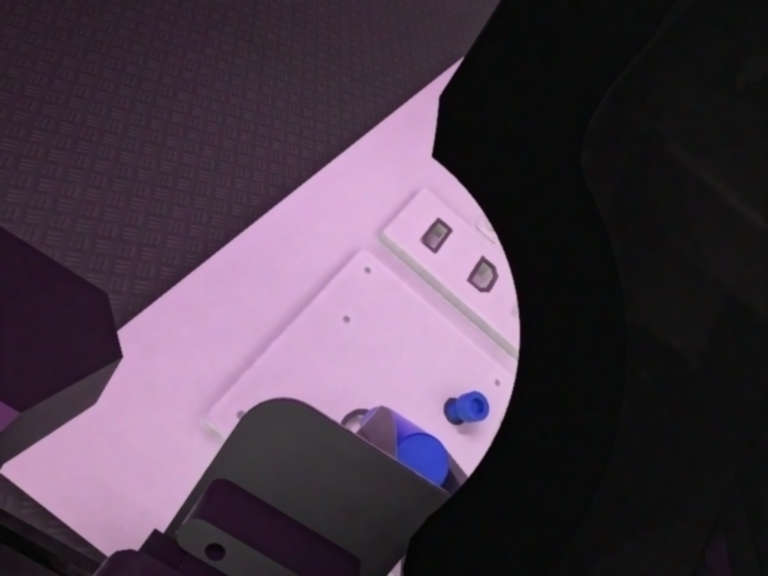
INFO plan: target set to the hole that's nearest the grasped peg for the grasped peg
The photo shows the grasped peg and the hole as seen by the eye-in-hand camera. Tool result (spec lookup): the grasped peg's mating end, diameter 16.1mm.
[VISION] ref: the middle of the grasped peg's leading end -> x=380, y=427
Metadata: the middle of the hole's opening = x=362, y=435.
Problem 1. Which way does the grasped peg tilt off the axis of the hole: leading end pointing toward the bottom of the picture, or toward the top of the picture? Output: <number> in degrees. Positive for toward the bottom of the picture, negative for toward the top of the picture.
-13
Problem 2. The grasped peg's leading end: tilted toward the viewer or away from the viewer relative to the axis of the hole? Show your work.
Leading end at x=380, y=427
30 mm back along its center line: x=400, y=447
If it were straight, that would be at x=417, y=418
The difference has a component of 20.4 px toward the viewer
At about 2.87 px/mm, that's 20.4 / 2.87 = 7.1 mm
Its rear end leans asin(7.1 / 30) = 14° that way, so its leading end points away from the viewer
Answer: away
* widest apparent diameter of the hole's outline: 43 px
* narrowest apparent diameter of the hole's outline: 37 px
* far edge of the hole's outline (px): x=380, y=431
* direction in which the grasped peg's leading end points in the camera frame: [-0.21, 0.15, 0.97]
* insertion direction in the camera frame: [-0.39, 0.39, 0.83]
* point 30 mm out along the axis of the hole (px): x=390, y=429
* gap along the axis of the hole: 23.4 mm
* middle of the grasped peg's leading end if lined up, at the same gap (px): x=383, y=430
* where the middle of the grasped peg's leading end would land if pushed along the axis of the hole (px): x=359, y=433
